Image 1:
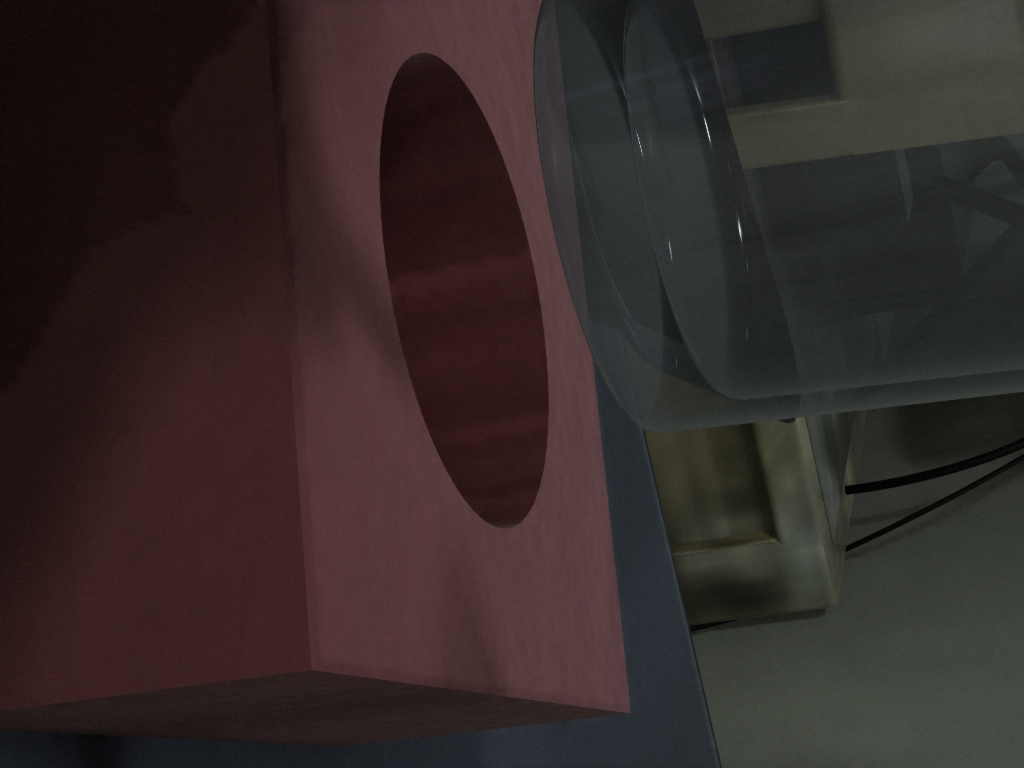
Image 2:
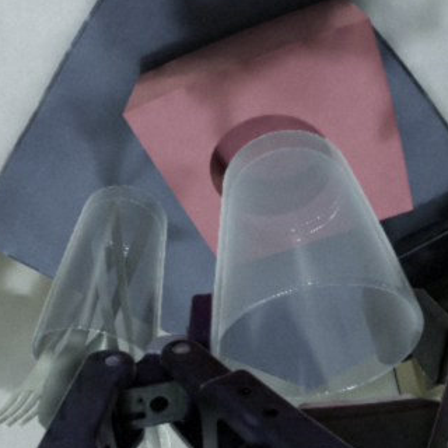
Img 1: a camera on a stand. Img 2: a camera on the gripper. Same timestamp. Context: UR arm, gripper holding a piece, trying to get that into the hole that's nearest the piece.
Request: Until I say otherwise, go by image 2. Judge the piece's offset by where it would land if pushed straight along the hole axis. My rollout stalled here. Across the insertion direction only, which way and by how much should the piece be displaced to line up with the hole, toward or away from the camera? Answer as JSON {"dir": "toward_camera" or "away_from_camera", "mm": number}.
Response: {"dir": "away_from_camera", "mm": 4.7}
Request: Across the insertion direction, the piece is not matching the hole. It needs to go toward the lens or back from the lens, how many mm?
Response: Back from the lens, 4.7 mm.
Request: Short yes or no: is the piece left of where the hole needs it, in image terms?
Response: No
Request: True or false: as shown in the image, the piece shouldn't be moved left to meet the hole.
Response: False
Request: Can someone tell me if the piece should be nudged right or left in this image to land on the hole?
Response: It should be nudged left.
